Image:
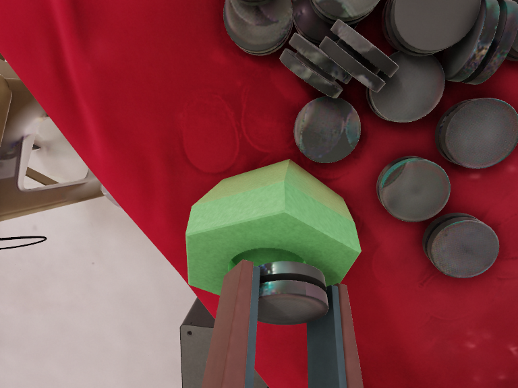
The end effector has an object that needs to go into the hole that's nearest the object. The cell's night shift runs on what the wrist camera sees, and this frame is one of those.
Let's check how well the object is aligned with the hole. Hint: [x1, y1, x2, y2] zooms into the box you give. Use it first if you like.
[180, 150, 390, 360]
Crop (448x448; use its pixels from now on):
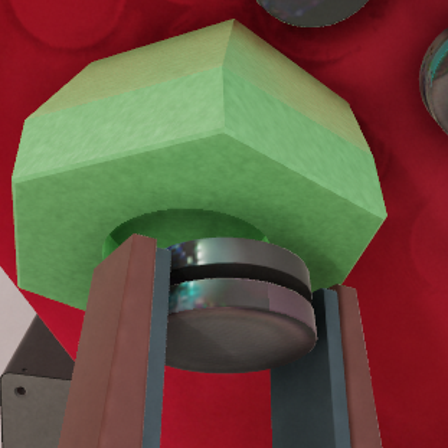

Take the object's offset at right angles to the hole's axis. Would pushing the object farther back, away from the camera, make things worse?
No

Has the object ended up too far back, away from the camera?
No

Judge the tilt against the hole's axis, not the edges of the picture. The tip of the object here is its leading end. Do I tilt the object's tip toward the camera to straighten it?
No.

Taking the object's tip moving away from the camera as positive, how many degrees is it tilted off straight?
-3°
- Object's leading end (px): (222, 277)
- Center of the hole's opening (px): (186, 256)
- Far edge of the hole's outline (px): (188, 296)
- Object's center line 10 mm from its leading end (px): (224, 328)
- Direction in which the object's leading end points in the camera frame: [0.02, -0.76, 0.65]
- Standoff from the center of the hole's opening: 8 mm
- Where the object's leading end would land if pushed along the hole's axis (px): (221, 241)
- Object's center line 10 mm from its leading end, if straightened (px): (224, 327)
